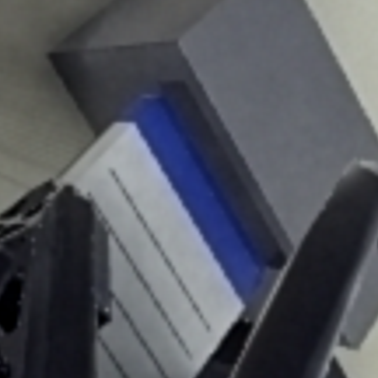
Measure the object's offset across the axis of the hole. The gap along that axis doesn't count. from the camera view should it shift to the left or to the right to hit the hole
to the right

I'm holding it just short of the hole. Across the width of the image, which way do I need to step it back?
To the right.

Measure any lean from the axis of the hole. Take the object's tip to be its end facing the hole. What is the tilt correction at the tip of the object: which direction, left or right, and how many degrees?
Right, 2°

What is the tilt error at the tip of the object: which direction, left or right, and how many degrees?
Left, 2°

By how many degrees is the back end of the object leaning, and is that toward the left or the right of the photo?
2°, toward the right.
